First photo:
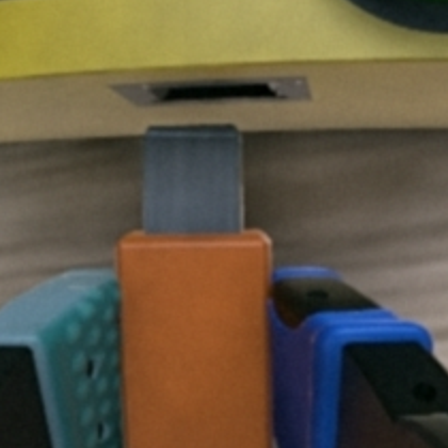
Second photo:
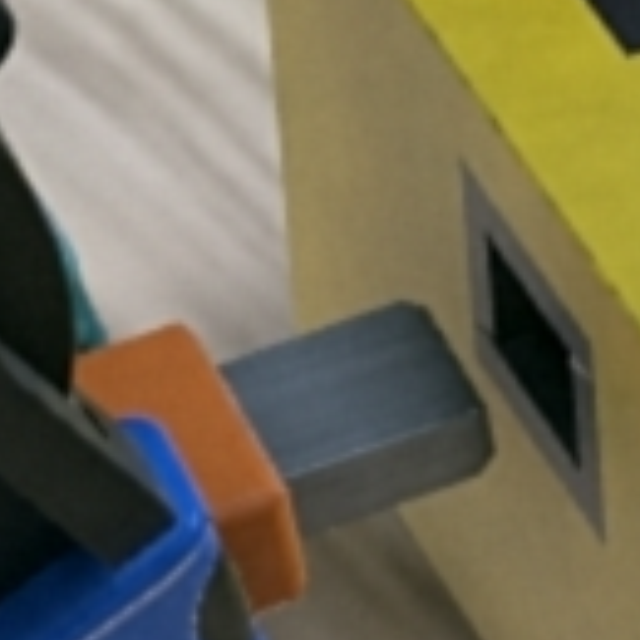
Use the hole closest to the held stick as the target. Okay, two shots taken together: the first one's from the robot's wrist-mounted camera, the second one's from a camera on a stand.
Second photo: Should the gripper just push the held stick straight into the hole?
No. Tilt the held stick's back end 5.6° up in the image and 4.6° closer to the camera, pivoting on its leading end. Turn it 5.6° counterclockwise, as seen from its back end. Shift the held stick 1 mm up in the image and 5 mm closer to the camera. Then push it straight in.
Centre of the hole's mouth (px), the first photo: (214, 92)
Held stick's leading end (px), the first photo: (192, 125)
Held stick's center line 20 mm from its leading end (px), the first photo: (195, 278)
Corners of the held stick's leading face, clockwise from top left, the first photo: (141, 125), (239, 123), (241, 125), (148, 127)
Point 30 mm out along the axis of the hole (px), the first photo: (216, 331)
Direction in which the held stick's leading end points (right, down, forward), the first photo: [-0.01, -0.99, -0.14]
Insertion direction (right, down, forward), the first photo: [-0.01, -1.00, -0.01]
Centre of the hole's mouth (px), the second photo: (532, 350)
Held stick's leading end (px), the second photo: (462, 379)
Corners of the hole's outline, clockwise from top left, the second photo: (488, 240), (569, 356), (577, 462), (496, 345)
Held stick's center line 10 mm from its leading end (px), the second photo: (312, 433)
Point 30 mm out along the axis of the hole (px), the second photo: (70, 465)
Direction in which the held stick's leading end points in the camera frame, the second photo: [0.93, -0.33, 0.16]
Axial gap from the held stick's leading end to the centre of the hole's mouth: 4 mm
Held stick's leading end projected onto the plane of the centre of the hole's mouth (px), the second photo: (517, 366)
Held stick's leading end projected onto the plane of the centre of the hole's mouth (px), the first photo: (192, 98)
